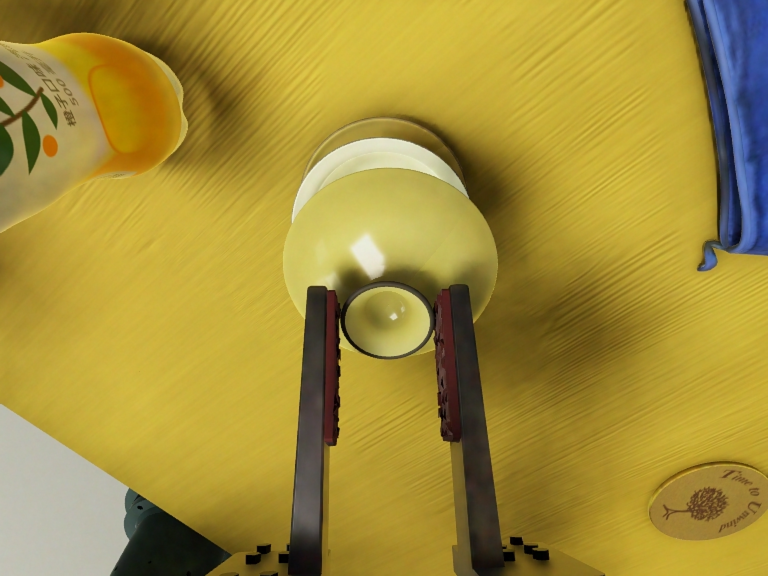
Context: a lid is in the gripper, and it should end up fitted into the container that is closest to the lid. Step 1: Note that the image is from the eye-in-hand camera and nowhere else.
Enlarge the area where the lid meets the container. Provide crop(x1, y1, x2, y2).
crop(130, 0, 590, 460)
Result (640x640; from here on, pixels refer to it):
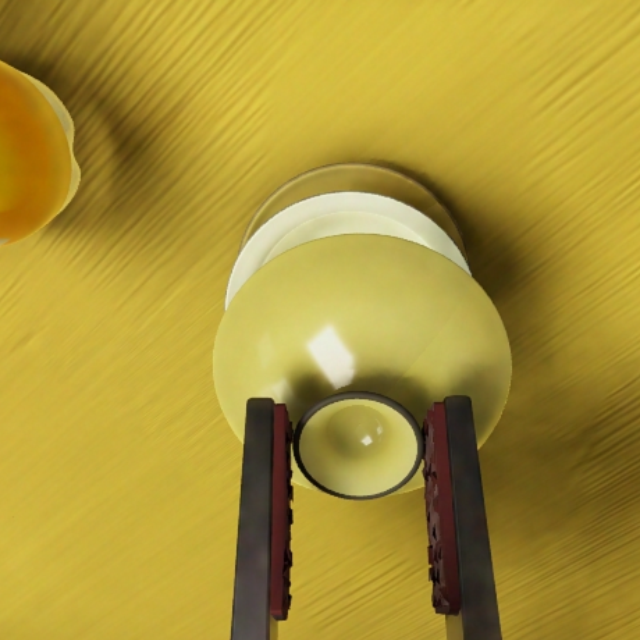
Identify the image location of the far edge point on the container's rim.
(341, 428)
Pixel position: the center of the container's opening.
(351, 323)
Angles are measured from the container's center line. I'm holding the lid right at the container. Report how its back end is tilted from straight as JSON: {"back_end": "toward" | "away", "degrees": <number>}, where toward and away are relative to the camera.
{"back_end": "away", "degrees": 3}
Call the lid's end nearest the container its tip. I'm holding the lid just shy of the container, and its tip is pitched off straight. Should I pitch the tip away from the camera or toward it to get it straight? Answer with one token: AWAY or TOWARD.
AWAY
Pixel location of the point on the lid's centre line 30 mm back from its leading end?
(358, 447)
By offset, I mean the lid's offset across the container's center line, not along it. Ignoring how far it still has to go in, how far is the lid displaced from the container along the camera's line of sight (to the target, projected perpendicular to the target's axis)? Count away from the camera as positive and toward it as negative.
-9.7 mm
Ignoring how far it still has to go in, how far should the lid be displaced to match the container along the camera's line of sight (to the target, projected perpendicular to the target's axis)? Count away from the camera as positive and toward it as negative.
+9.7 mm
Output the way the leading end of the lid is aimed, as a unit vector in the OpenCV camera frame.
[0.03, -0.51, 0.86]
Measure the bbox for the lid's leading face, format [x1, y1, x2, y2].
[213, 232, 510, 493]
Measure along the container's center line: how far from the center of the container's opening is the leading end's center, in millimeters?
65.5 mm
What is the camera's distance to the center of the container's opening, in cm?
22.2 cm
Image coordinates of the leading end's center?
(361, 379)
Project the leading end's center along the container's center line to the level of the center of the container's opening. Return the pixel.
(366, 298)
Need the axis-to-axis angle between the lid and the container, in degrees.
3 deg
